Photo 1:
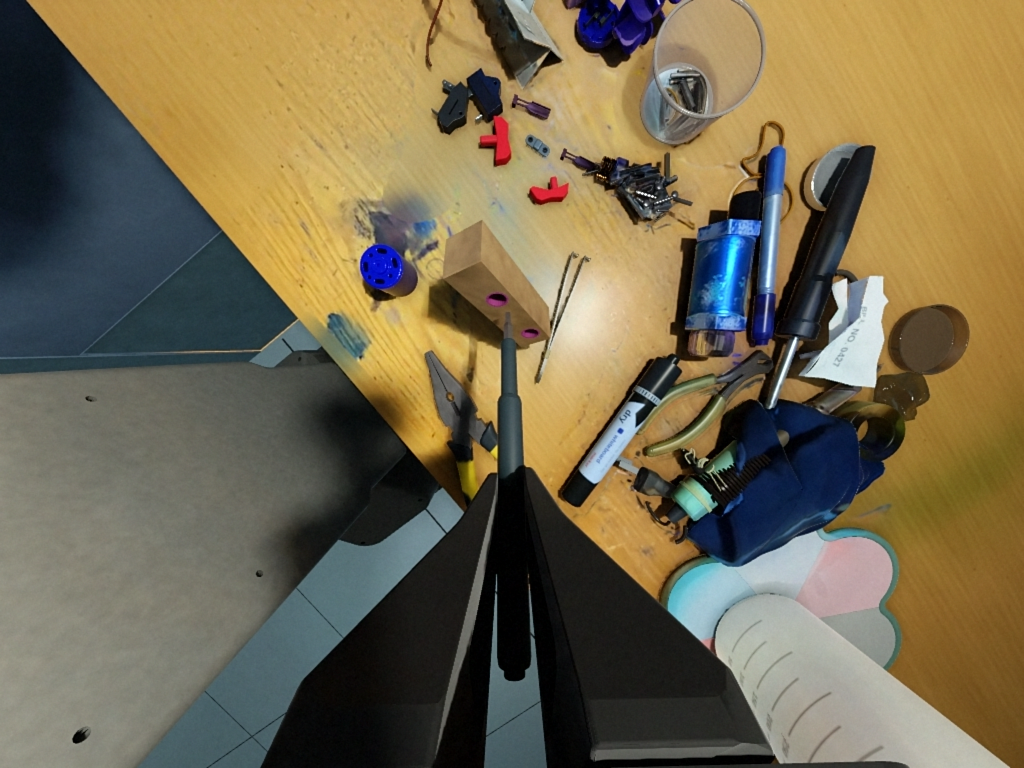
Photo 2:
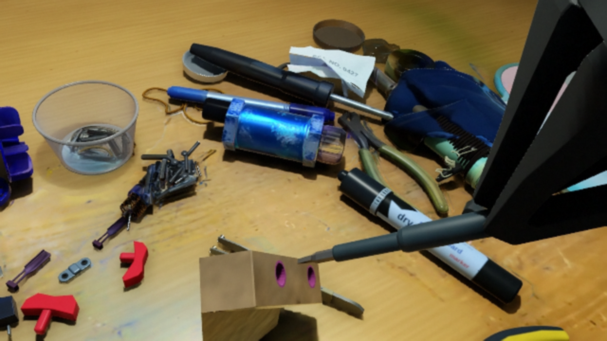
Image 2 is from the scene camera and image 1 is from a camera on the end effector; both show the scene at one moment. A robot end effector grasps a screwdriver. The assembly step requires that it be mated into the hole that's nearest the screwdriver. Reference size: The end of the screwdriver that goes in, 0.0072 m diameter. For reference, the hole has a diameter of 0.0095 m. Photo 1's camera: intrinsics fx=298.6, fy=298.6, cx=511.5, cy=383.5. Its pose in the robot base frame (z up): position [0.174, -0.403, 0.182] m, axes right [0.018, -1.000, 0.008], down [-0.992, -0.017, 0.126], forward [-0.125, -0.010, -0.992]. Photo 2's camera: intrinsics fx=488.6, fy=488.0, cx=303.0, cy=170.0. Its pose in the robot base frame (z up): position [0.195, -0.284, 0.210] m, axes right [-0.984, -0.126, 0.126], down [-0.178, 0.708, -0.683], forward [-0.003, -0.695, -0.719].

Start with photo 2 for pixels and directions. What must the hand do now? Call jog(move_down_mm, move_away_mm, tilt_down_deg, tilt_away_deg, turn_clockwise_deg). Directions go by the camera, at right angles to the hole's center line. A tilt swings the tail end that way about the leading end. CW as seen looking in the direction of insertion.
jog(4.2, -3.3, 3, 3, 0)
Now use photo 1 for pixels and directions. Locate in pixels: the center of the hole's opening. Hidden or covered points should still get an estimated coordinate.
(497, 299)
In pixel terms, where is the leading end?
(507, 312)
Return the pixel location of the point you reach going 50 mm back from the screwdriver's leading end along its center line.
(509, 406)
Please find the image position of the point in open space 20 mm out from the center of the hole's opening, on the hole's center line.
(496, 334)
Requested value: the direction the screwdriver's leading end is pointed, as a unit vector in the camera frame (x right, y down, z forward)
[-0.02, -0.90, 0.44]
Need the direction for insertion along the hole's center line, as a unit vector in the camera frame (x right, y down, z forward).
[-0.01, -0.93, 0.37]
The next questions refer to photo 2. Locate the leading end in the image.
(297, 261)
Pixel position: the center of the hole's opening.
(280, 273)
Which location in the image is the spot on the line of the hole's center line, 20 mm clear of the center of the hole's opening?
(324, 268)
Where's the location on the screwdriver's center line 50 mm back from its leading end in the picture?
(410, 238)
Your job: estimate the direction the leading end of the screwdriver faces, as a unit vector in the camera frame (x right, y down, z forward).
[-0.90, 0.25, 0.37]
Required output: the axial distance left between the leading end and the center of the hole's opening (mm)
7.3 mm
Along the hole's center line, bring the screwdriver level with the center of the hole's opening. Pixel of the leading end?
(282, 263)
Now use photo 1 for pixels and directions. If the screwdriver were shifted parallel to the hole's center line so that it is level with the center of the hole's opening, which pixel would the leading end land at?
(507, 300)
